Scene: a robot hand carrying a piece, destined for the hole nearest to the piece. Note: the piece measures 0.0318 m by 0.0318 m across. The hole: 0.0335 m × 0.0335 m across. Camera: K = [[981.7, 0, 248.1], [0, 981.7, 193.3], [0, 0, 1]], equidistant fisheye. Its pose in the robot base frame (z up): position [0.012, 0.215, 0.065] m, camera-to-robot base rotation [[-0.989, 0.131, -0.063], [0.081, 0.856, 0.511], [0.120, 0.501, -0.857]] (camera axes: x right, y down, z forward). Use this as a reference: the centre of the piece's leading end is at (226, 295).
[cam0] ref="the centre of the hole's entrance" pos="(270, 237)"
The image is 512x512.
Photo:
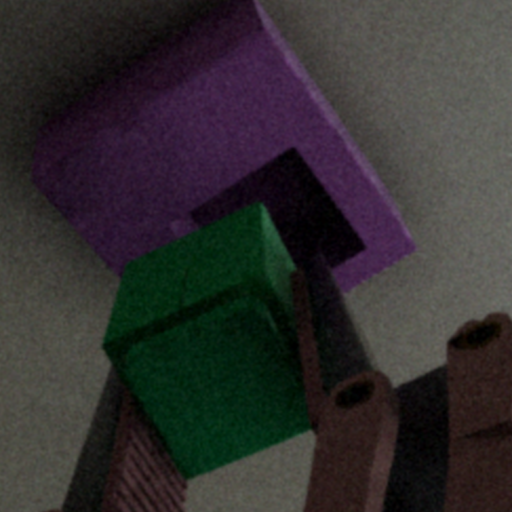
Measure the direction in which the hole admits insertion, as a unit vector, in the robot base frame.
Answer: [0.00, 0.00, -1.00]
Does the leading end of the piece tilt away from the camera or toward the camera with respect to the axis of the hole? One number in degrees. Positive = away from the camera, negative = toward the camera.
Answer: 14
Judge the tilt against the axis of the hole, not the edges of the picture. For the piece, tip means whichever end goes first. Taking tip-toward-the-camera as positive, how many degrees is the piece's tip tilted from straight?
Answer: -14 degrees
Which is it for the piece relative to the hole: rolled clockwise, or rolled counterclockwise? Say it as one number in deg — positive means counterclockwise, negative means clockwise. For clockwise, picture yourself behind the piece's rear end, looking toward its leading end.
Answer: -8
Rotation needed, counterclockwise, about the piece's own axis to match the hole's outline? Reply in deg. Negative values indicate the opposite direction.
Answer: 8
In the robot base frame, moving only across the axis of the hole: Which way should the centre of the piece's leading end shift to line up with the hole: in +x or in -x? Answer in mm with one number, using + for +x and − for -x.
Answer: -12.2
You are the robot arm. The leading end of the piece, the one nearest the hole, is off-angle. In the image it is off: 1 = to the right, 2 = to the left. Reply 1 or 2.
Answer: 1
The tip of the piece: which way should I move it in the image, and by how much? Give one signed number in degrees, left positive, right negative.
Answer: 4°
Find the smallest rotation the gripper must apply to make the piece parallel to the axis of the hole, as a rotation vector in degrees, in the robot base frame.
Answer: [-13, -6, 0]
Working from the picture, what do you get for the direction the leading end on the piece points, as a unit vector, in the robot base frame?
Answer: [-0.10, 0.23, -0.97]
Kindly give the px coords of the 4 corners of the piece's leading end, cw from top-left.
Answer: (124, 263), (260, 199), (325, 325), (194, 383)
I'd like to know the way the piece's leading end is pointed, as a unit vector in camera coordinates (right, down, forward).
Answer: [0.00, -0.30, 0.95]
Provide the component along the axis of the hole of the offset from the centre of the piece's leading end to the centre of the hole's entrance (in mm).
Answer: 19.9
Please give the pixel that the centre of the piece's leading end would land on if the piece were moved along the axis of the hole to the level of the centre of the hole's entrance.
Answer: (217, 244)
